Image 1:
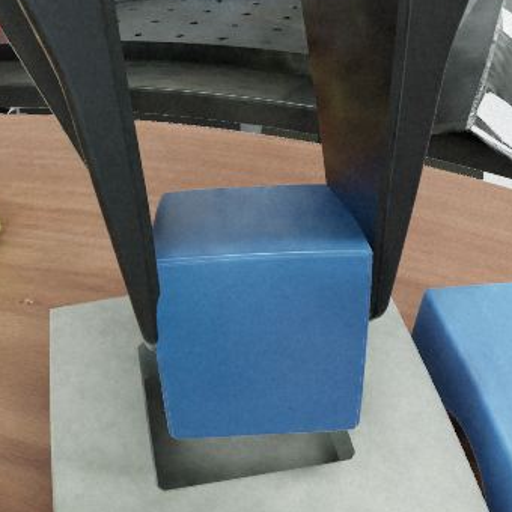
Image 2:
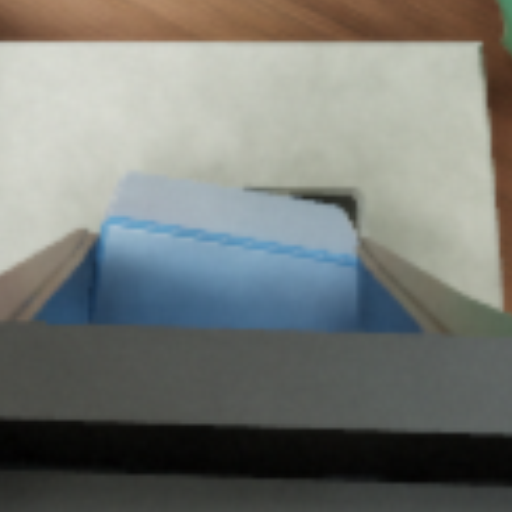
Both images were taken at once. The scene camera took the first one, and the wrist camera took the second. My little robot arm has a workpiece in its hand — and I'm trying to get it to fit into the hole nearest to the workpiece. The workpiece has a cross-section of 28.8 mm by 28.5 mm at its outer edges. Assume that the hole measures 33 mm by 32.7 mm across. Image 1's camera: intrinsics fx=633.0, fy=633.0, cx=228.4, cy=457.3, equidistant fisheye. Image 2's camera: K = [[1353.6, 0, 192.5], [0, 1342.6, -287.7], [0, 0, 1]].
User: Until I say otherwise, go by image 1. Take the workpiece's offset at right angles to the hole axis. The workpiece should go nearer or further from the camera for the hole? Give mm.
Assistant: Further, 1 mm.
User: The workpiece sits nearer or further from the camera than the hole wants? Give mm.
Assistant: Nearer, 1 mm.
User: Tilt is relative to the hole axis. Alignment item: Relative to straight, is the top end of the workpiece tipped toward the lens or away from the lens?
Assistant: The top end is tipped 14.9° away from the lens.
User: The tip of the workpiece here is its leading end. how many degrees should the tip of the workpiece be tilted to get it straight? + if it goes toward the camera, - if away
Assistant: -14.9°
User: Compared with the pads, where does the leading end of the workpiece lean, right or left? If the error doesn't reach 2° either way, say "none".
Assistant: none
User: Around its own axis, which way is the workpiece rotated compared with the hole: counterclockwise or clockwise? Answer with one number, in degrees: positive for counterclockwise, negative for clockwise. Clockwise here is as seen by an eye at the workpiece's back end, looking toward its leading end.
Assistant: -9.0
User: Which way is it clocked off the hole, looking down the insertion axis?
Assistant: Clockwise
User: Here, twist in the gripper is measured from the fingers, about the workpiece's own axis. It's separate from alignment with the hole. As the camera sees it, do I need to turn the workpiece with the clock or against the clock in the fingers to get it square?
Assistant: against
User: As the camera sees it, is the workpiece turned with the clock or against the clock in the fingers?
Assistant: with
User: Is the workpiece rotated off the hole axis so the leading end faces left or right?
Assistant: Right
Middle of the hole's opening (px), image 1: [239, 395]
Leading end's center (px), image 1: [260, 381]
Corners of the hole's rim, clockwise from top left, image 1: [136, 343], [307, 318], [357, 458], [156, 492]
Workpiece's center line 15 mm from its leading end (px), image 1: [257, 302]
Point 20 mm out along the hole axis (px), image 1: [239, 313]
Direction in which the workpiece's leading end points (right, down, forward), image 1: [0.06, 0.74, 0.67]
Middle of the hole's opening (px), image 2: [240, 322]
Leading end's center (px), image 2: [216, 304]
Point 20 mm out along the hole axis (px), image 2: [244, 321]
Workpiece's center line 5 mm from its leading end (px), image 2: [216, 315]
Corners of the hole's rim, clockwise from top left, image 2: [113, 186], [365, 187], [377, 469], [105, 467]
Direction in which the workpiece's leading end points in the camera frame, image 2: [0.02, 0.16, 0.99]
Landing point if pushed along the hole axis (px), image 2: [216, 304]
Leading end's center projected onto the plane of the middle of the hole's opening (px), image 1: [259, 402]
